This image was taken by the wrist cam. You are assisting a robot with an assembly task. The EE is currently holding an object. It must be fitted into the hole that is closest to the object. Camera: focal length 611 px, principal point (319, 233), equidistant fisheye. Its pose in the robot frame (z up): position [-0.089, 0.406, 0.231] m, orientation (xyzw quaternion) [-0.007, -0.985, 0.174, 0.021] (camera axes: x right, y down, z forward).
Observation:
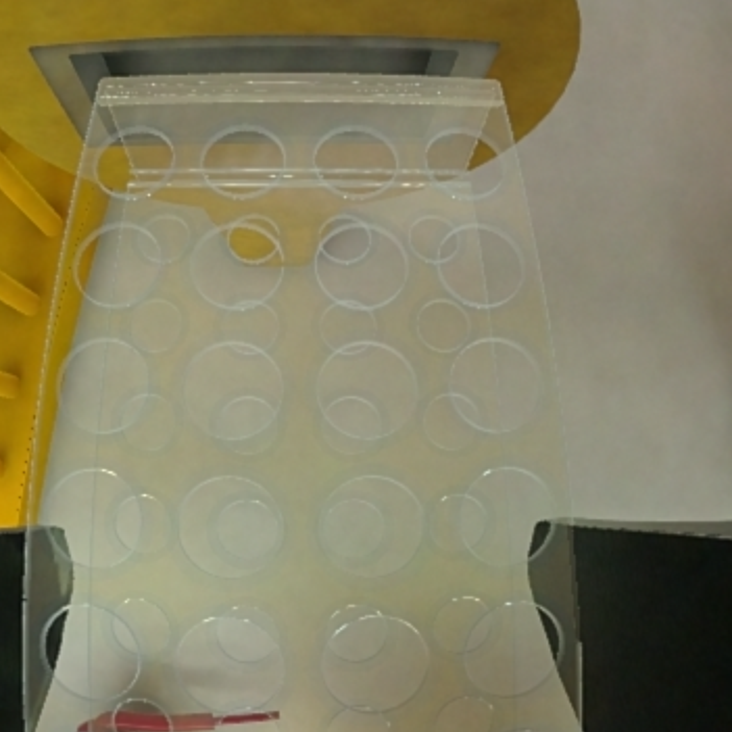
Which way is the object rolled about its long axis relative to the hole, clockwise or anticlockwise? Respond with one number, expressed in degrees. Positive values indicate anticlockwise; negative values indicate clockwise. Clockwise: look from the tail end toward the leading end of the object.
1
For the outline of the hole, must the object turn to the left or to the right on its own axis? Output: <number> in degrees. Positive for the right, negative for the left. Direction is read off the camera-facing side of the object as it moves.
1
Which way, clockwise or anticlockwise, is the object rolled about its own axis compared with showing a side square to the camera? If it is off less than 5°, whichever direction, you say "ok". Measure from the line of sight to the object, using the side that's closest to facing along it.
ok
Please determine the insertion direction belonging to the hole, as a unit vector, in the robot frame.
[0.00, -1.00, 0.00]
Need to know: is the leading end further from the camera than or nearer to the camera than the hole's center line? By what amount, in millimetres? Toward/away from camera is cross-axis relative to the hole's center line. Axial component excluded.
Nearer, 1.1 mm
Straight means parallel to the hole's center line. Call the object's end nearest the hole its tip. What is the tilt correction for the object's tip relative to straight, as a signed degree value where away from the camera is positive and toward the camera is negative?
-8°
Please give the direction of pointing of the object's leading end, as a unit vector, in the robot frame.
[-0.01, -0.99, -0.14]
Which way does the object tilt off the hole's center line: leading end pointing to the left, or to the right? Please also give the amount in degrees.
Right, 1°
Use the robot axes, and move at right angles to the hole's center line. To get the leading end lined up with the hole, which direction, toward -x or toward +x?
+x
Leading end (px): (299, 129)
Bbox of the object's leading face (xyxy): [99, 76, 499, 177]
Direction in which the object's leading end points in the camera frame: [-0.01, -0.88, 0.47]
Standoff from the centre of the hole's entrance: 8.4 mm
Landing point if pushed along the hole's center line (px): (299, 93)
